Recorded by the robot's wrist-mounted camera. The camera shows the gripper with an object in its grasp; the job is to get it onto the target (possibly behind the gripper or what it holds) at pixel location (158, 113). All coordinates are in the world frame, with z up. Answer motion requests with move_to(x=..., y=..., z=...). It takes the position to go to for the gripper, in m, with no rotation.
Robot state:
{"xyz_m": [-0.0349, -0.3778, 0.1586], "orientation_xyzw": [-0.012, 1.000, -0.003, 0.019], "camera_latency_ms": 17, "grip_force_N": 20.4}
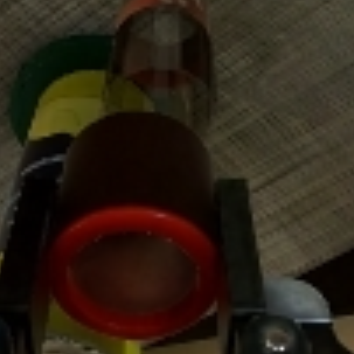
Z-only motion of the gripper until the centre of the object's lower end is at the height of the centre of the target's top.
move_to(x=-0.0349, y=-0.3778, z=0.1369)
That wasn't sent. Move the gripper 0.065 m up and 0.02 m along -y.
move_to(x=-0.0349, y=-0.3978, z=0.2236)
